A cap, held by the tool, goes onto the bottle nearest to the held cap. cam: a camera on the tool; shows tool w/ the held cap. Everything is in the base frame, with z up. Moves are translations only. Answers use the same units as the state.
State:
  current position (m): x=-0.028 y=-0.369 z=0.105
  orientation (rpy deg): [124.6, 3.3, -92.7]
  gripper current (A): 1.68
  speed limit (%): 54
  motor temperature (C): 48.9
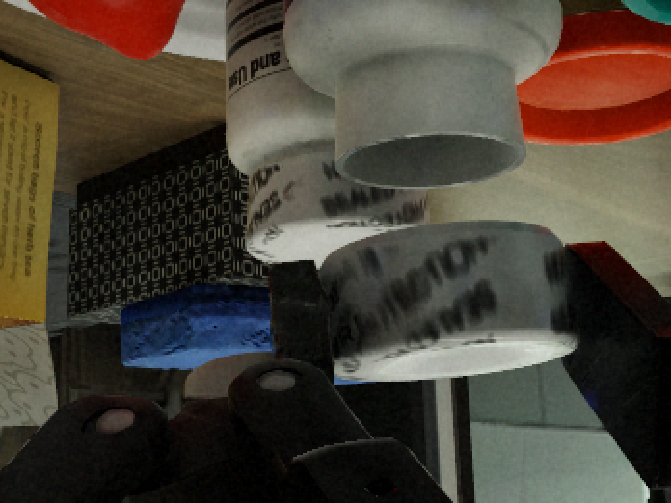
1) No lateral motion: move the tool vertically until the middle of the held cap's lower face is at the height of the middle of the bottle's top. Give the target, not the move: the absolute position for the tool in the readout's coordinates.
x=-0.028 y=-0.369 z=0.090
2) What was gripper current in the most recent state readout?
1.68 A
